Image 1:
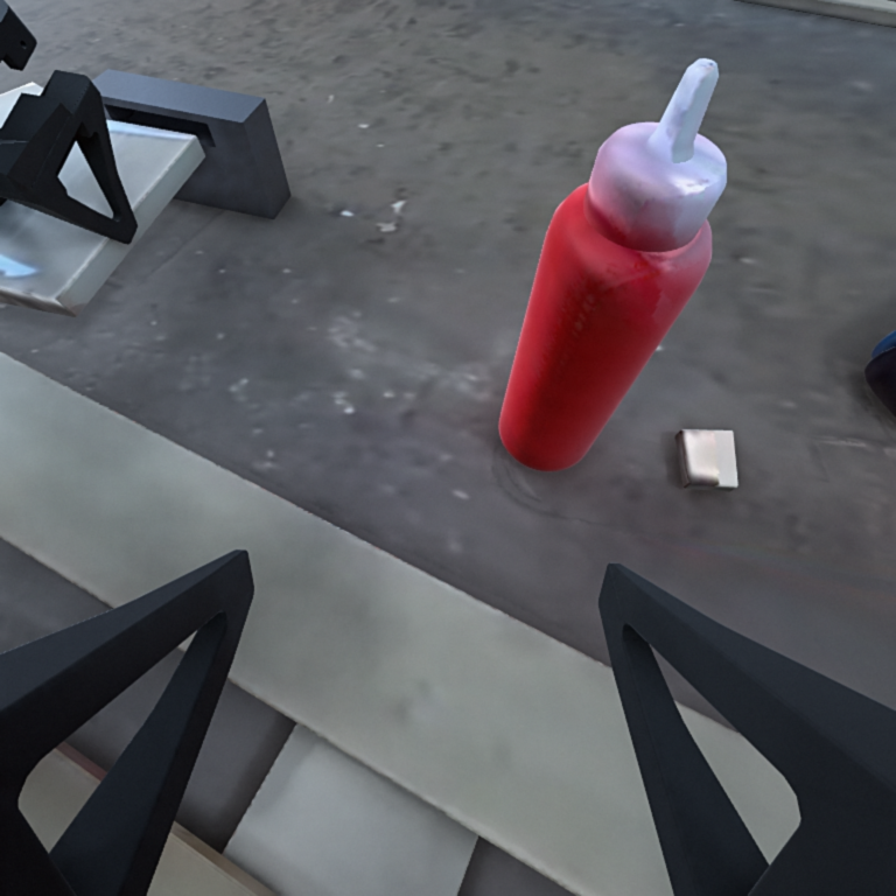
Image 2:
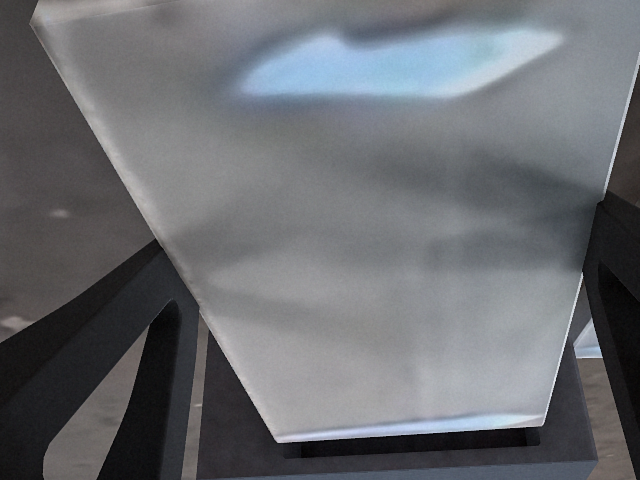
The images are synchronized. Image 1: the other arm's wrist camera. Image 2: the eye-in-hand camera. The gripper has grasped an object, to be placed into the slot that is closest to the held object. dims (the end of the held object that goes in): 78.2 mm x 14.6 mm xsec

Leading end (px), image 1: [150, 136]
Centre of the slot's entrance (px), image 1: [160, 125]
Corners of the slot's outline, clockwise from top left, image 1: [103, 103], [207, 123], [216, 147], [116, 128]
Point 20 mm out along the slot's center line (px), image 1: [144, 140]
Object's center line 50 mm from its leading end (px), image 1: [110, 181]
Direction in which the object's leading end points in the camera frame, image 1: [0.24, -0.87, 0.42]
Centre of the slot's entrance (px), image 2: [406, 427]
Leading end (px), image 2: [403, 412]
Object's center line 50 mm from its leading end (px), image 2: [388, 334]
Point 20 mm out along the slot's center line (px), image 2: [402, 406]
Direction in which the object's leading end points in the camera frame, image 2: [0.17, 0.58, 0.80]
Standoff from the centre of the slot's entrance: 13.2 mm
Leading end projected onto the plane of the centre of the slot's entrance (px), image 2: [406, 425]
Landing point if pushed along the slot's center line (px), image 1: [160, 126]

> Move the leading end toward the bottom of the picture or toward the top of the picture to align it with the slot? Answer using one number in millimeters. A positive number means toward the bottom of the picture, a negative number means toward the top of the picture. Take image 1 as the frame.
-0.5

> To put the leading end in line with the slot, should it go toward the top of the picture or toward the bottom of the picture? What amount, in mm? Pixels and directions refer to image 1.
Up, 0.5 mm

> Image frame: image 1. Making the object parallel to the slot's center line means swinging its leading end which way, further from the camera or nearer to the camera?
Further

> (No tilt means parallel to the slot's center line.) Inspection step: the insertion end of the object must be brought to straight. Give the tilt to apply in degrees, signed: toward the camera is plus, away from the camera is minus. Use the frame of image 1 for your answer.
-2°

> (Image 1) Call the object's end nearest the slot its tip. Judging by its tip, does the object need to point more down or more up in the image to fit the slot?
down

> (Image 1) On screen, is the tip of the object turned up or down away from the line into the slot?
up

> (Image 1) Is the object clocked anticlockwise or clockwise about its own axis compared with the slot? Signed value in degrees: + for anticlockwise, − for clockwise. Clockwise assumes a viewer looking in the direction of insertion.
0

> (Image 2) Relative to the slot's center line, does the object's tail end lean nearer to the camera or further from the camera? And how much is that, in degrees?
Further, 4°

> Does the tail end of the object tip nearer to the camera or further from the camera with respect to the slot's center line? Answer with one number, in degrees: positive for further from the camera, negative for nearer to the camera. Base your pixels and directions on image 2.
4
